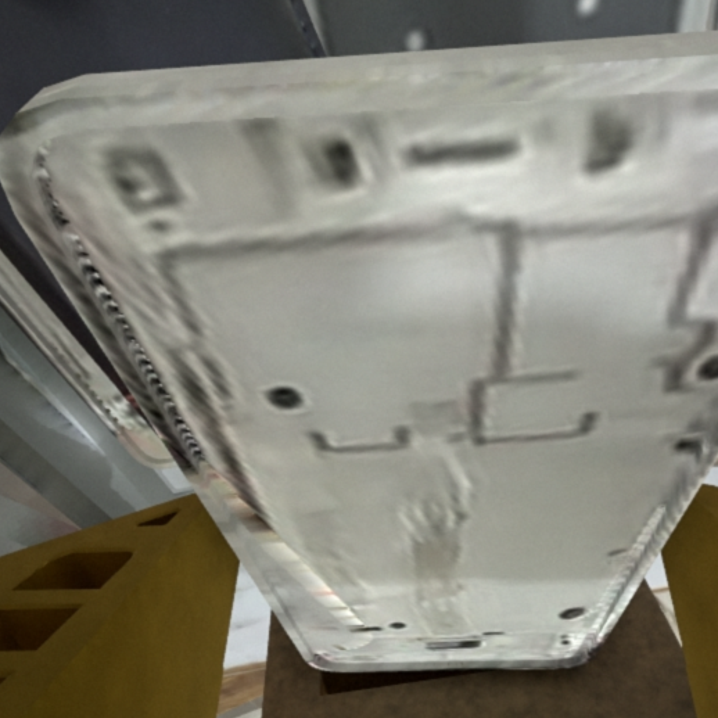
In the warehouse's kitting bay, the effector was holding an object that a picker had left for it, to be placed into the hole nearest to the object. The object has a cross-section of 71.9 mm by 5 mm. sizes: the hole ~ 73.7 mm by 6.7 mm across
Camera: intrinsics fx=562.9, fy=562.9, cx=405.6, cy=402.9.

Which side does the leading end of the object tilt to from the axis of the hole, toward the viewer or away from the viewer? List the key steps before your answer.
If it were straight, the object would be seen about 28° from end-on
It's seen about 16° from end-on
Its back end leans 28 - 16 = 12° toward the viewer, so its leading end points away from the viewer
=> Away
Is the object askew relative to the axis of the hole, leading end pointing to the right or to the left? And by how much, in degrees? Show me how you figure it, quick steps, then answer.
Leading end at (448, 660)
50 mm back along its center line: (446, 582)
If it were straight, that would be at (442, 536)
The difference has a component of 2.7 px to the right
At about 4.9 px/mm, that's 2.7 / 4.9 = 0.6 mm
Its back end leans asin(0.6 / 50) = 1° that way, so its leading end points to the left
=> Left, 1 degree
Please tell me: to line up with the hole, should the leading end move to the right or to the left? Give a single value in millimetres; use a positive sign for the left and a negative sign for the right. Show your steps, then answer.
Leading end at (448, 660), hole at (458, 663)
Gap along the axis ≈ 1.4 mm
Pushed straight in, it lands at (448, 663)
Its miss has a component of 9.6 px to the left
Scale that way ≈ 3.77 px/mm
Offset = 9.6 / 3.77 = 2.5 mm
=> -2.5
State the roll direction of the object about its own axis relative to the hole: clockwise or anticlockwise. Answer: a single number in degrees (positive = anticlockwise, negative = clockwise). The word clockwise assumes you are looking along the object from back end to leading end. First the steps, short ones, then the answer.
Across its leading end, its midline runs from (328, 662) to (571, 658)
Matched to the hole, that would run from (327, 678) to (567, 641)
So it's rolled about 7° clockwise
=> -7
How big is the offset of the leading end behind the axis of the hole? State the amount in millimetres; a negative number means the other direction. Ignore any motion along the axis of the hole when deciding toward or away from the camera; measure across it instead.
0.0
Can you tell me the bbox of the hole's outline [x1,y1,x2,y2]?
[319, 631, 598, 696]
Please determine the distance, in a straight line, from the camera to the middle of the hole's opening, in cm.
16.5 cm
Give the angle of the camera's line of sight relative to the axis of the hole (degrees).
28 degrees
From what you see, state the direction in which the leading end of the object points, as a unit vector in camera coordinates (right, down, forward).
[0.06, 0.65, 0.76]
